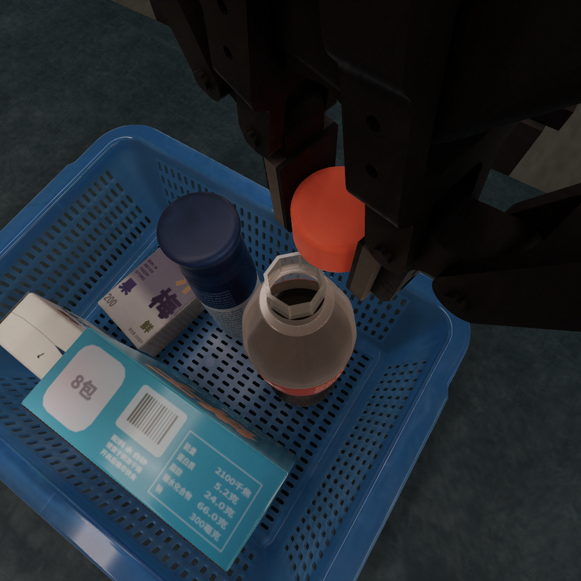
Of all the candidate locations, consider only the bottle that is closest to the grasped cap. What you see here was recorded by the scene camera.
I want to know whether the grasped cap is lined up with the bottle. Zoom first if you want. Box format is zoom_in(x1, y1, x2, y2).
zoom_in(220, 200, 420, 400)
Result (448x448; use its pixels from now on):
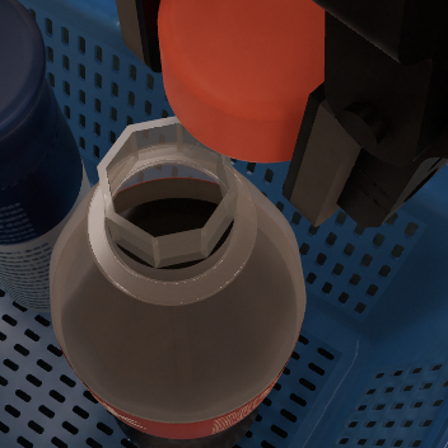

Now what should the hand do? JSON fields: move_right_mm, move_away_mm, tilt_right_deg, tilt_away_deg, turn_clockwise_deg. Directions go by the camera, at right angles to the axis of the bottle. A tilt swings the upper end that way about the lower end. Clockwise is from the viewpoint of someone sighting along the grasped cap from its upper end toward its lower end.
{"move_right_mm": -14.6, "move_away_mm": -7.8, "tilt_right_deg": 1, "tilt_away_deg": 0, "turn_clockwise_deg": 0}
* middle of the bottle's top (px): [166, 178]
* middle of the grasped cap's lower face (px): [263, 75]
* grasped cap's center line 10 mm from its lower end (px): [267, 39]
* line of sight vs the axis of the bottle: 22°
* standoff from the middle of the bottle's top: 22.3 mm
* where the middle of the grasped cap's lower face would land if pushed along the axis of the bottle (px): [254, 139]
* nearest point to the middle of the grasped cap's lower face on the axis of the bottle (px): [161, 120]
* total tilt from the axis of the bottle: 1°
